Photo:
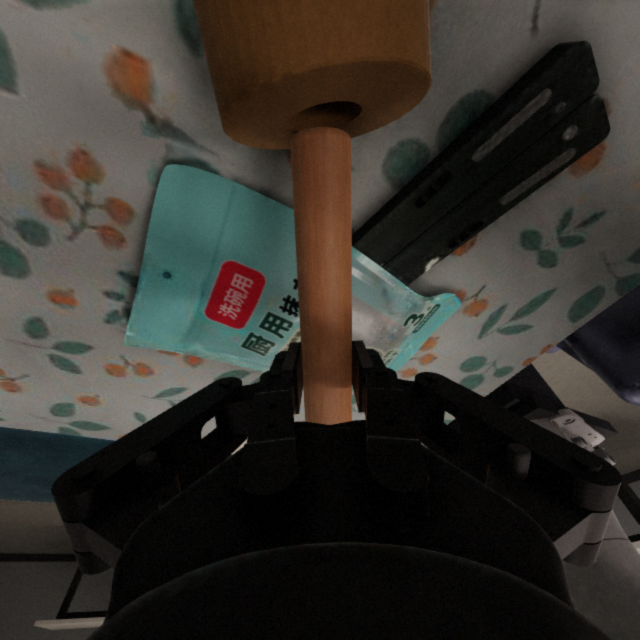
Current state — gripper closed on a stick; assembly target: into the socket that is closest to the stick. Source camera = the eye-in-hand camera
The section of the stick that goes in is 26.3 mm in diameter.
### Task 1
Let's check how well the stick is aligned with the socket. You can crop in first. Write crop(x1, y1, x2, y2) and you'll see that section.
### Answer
crop(160, 30, 490, 360)
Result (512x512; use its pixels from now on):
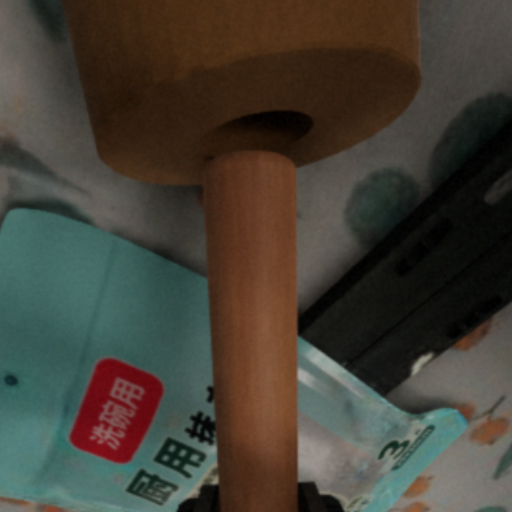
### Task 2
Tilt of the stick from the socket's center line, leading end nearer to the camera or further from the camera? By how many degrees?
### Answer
1 degree further
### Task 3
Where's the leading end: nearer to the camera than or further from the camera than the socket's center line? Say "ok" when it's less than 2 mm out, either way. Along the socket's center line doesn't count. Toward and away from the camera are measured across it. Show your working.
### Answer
Leading end at x=249, y=163, socket at x=255, y=137
Gap along the axis ≈ 2.9 mm
Pushed straight in, it lands at x=247, y=151
Its miss has a component of 12.6 px further from the camera
Scale that way ≈ 1.28 px/mm
Offset = 12.6 / 1.28 = 9.8 mm
Answer: further
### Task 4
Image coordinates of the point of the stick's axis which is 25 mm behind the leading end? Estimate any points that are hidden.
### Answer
x=251, y=261
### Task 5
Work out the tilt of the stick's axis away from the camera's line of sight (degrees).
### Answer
75
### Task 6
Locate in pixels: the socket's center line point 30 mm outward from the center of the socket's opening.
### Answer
x=272, y=264
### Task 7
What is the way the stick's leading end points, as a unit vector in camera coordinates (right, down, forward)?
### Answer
[-0.03, -0.95, -0.30]
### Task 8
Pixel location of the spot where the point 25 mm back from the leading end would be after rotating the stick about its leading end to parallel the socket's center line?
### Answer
x=263, y=260
